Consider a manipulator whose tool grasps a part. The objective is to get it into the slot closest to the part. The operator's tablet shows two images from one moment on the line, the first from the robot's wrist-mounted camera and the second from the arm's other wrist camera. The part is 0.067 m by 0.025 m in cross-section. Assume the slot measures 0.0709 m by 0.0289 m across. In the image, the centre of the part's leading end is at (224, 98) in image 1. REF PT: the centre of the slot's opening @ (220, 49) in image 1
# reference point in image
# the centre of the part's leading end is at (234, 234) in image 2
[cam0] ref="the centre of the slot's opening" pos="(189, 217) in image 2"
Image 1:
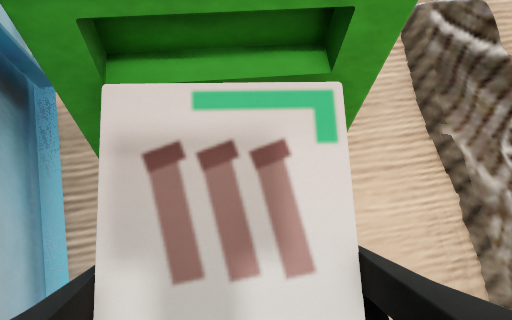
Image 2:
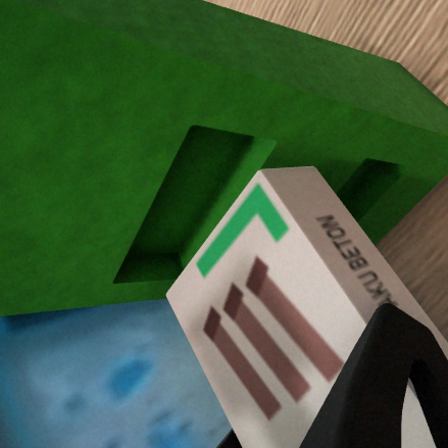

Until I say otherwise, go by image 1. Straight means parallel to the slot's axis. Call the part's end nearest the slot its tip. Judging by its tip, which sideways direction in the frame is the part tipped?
Right
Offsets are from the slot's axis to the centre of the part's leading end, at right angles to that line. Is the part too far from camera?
Yes
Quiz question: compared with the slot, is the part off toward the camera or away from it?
Away from it
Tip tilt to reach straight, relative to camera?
11.4° away from the camera.
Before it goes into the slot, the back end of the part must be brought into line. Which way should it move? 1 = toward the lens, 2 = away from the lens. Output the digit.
1
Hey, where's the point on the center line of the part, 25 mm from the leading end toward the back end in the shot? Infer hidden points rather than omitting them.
(227, 178)
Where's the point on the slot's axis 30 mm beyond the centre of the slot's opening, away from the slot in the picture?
(231, 143)
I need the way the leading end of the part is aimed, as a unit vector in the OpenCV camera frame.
[-0.05, -0.97, 0.23]
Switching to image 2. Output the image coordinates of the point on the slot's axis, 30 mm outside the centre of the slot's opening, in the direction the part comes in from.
(220, 297)
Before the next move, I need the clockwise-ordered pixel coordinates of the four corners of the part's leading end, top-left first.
(258, 167), (314, 164), (217, 278), (164, 294)
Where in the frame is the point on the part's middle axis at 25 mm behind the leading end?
(272, 297)
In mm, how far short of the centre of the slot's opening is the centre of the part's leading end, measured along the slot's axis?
7.0 mm
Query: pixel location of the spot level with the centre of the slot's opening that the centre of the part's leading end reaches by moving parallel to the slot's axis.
(226, 218)
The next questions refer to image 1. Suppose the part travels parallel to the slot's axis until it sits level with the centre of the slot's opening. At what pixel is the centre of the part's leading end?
(222, 79)
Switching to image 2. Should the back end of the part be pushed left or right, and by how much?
Left, 6.9°
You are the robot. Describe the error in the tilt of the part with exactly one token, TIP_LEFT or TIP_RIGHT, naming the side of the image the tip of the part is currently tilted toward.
TIP_LEFT
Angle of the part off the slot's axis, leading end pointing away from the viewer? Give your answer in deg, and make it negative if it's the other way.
-9.9
